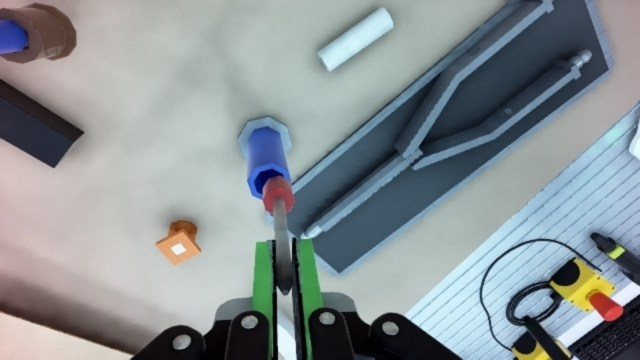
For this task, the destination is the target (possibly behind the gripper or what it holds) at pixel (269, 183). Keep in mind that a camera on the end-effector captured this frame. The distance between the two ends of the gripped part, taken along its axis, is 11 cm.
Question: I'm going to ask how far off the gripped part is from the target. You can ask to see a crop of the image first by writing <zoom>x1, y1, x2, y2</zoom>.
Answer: <zoom>190, 110, 360, 280</zoom>
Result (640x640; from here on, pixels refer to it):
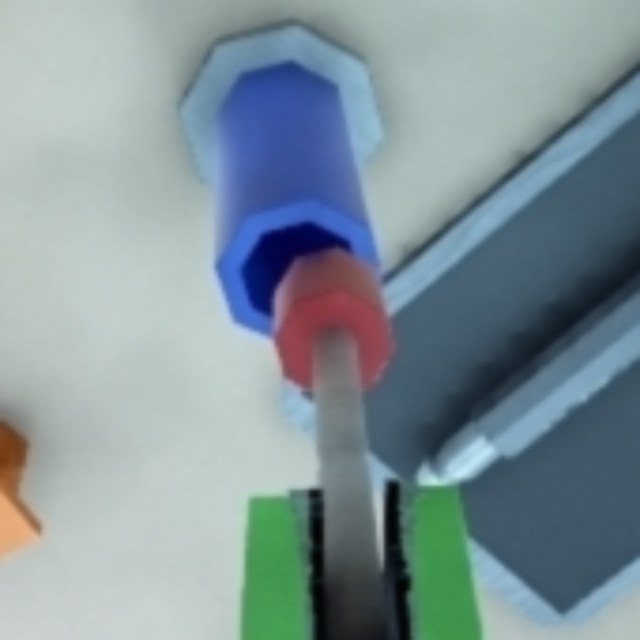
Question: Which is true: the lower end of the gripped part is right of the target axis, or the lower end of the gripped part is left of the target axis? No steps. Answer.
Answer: Right
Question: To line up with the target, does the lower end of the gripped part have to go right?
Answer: No
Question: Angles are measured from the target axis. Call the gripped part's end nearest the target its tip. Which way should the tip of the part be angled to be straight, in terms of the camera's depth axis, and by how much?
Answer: Toward the camera, 8°
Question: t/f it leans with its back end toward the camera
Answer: true
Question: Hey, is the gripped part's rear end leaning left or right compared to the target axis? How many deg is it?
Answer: Left, 2°
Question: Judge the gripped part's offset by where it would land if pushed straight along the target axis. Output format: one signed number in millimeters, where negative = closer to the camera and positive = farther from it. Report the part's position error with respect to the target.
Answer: -7
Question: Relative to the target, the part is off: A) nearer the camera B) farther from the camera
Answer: A
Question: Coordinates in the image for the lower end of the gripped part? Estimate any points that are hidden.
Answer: [330, 298]
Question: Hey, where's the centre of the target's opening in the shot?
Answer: [300, 275]
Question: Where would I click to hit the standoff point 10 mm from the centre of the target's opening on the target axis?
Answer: [303, 300]
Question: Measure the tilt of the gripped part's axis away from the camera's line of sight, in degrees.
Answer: 21°
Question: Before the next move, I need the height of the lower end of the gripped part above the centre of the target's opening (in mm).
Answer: 23 mm
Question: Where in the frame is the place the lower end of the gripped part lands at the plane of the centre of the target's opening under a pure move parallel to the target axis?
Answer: [321, 241]
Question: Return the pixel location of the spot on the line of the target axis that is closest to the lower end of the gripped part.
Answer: [307, 335]
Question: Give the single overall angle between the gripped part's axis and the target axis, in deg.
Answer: 8°
